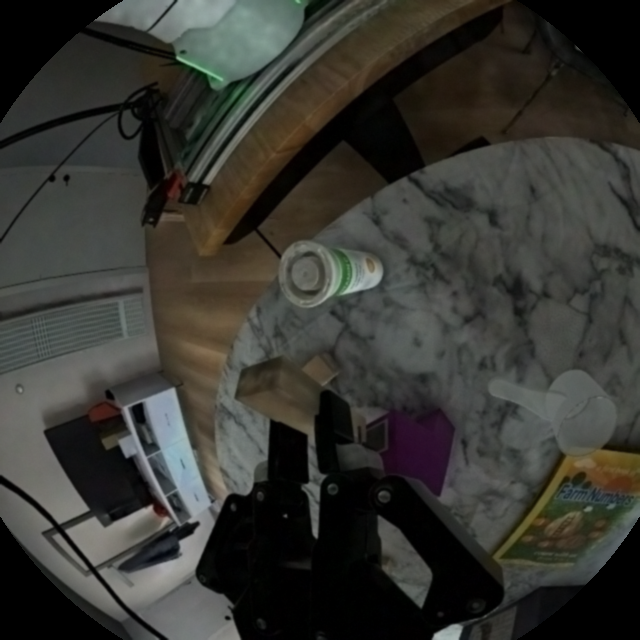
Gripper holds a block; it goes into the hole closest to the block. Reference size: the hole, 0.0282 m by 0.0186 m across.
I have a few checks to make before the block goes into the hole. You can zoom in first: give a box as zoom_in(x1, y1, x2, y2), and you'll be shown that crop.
zoom_in(220, 330, 420, 530)
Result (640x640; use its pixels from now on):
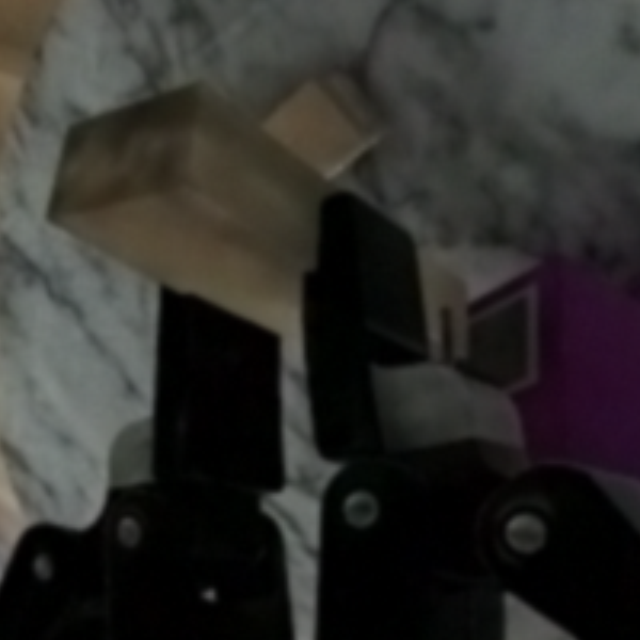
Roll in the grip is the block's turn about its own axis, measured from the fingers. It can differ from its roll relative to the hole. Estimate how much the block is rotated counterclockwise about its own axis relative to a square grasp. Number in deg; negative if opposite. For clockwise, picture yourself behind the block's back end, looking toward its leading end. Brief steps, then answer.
Across its leading end, its midline runs from [408, 366] to [408, 293]
Square in the fingers, that would run from [412, 366] to [404, 294]
So it's rolled about 6° clockwise
So: -6
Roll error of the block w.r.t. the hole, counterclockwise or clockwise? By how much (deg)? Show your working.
Across its leading end, its midline runs from [408, 366] to [408, 293]
Matched to the hole, that would run from [411, 366] to [405, 294]
So it's rolled about 5° clockwise
So: clockwise, 5 deg
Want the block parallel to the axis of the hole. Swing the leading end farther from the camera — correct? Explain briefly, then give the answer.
If it were straight, the block would be seen about 58° from end-on
It's seen about 32° from end-on
Its back end leans 58 - 32 = 26° closer to the camera, so its leading end points farther from the camera
So: no
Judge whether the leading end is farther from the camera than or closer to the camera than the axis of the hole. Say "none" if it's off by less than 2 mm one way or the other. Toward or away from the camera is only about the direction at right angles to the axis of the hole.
none
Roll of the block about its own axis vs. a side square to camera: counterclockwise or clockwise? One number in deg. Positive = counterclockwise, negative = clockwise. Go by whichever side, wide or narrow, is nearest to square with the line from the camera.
34
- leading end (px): [408, 329]
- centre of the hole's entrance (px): [473, 361]
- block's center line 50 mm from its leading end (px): [242, 232]
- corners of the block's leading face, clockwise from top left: [353, 303], [467, 282], [469, 357], [350, 374]
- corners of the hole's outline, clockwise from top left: [426, 345], [527, 294], [527, 378], [419, 423]
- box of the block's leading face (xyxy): [350, 282, 469, 374]
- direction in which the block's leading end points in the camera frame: [0.54, 0.59, 0.60]
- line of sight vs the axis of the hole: 53 deg
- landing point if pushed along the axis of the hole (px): [470, 361]
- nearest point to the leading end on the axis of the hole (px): [410, 329]
